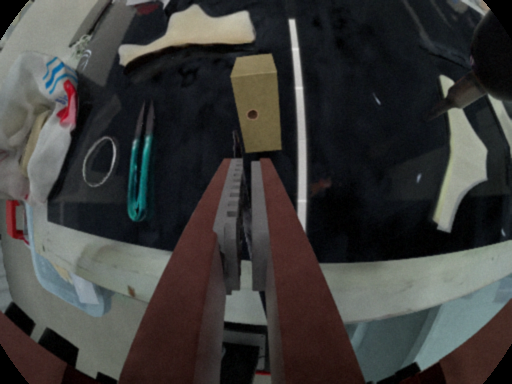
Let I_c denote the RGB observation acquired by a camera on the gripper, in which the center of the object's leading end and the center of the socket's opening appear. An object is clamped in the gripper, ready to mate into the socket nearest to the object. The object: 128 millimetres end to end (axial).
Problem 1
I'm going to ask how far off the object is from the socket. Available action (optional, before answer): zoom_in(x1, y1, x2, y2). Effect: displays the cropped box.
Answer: zoom_in(190, 80, 290, 180)
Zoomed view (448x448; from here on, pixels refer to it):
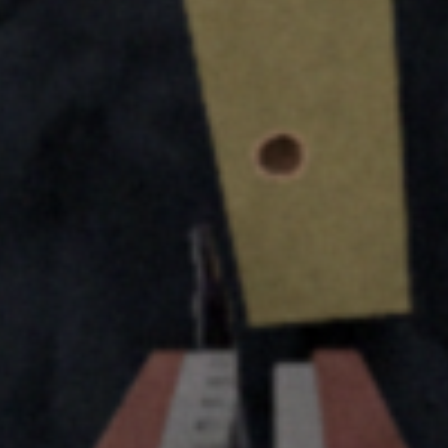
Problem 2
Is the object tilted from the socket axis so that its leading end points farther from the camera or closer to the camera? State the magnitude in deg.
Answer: closer, 9.7 degrees
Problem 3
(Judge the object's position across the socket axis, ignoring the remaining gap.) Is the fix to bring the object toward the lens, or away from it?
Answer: Toward the lens, 7.3 mm.
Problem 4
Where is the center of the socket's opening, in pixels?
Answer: (281, 155)
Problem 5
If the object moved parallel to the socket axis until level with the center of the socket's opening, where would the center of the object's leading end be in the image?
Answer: (204, 204)
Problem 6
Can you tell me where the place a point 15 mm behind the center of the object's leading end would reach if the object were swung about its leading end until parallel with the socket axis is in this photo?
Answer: (189, 318)
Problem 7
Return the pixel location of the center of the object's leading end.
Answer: (201, 231)
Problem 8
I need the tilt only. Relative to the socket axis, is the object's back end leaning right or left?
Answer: right
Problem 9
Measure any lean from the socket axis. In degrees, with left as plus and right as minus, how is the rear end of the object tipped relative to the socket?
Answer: -11.3°
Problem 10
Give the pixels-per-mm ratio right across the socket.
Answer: 9.2
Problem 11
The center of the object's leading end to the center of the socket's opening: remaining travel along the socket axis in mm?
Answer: 5.4 mm
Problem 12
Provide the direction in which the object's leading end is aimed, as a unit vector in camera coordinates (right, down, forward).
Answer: [-0.18, -0.87, 0.46]
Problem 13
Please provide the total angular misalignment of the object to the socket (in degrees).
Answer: 14.9 degrees
